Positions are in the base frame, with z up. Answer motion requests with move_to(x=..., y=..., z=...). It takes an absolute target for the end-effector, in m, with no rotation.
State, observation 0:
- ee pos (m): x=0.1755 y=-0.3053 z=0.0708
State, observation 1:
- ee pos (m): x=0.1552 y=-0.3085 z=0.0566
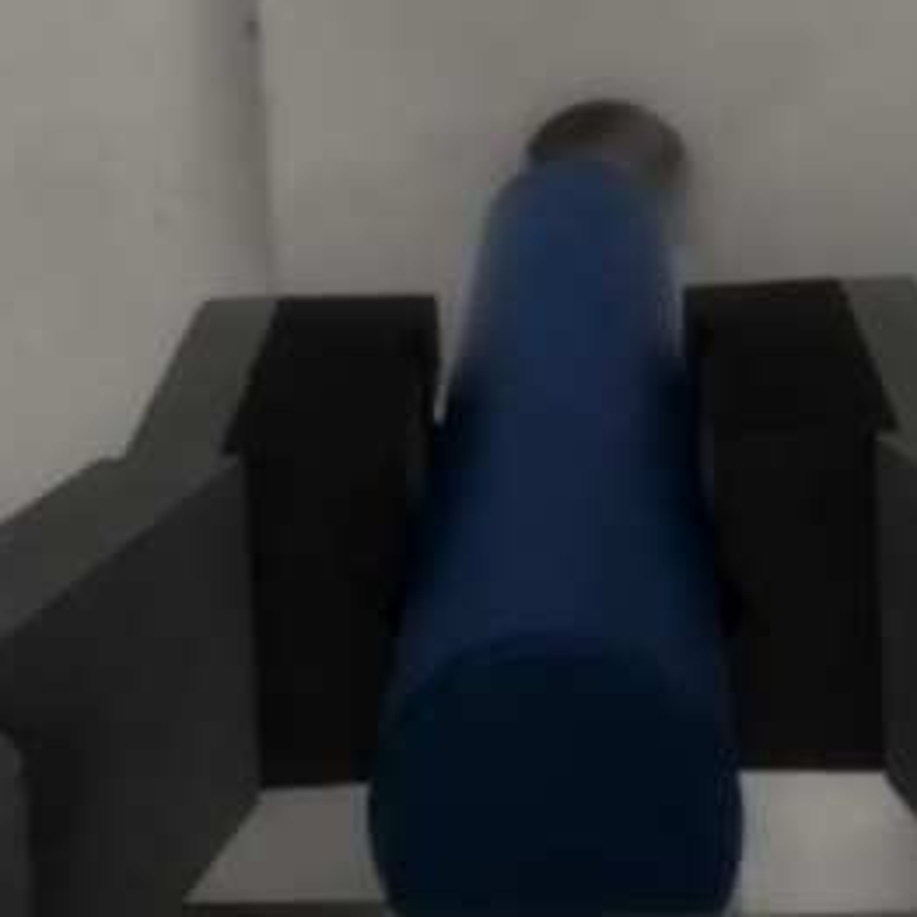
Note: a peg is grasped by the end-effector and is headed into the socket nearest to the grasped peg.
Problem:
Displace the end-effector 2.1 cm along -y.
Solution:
move_to(x=0.1552, y=-0.3295, z=0.0566)

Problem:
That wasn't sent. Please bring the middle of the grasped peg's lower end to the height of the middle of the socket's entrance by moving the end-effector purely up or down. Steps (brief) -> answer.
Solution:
Now at x=0.1552 y=-0.3085 z=0.0566
Move by x=0.0000 y=0.0000 z=-0.0148
x: 0.1552 + 0.0000 = 0.1552
y: -0.3085 + 0.0000 = -0.3085
z: 0.0566 - 0.0148 = 0.0418
Answer: move_to(x=0.1552, y=-0.3085, z=0.0418)

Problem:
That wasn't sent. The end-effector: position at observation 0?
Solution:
x=0.1755 y=-0.3053 z=0.0708
